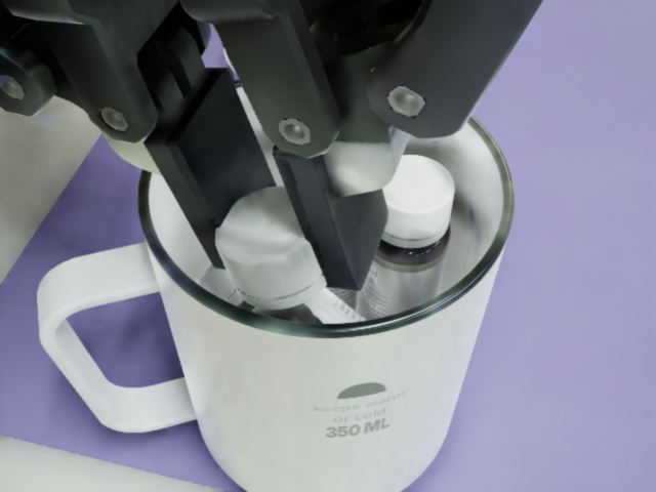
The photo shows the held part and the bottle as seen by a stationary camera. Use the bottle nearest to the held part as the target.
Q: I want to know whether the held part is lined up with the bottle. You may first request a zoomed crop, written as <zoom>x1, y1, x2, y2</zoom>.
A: <zoom>200, 190, 430, 420</zoom>
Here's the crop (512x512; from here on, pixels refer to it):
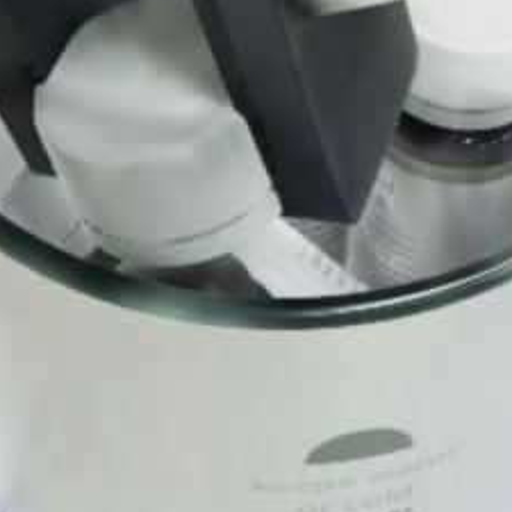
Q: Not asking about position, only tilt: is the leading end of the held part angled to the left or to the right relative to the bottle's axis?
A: right
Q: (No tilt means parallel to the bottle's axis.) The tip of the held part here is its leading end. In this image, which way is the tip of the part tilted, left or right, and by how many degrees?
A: Right, 13 degrees
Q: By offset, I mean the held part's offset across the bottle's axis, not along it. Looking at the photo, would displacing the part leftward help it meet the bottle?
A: Yes
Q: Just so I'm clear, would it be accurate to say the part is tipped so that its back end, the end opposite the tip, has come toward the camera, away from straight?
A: No
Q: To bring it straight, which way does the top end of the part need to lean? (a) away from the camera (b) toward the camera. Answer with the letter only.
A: b
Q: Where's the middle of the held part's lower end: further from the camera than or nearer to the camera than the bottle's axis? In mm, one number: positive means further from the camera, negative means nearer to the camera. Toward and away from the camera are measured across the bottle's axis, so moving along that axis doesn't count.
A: -0.4
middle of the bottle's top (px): (179, 302)
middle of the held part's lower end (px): (189, 175)
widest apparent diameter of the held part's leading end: 237 px
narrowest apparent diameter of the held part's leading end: 168 px
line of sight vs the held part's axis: 45 degrees
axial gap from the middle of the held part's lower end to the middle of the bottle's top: 21.3 mm
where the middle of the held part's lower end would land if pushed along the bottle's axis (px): (197, 304)
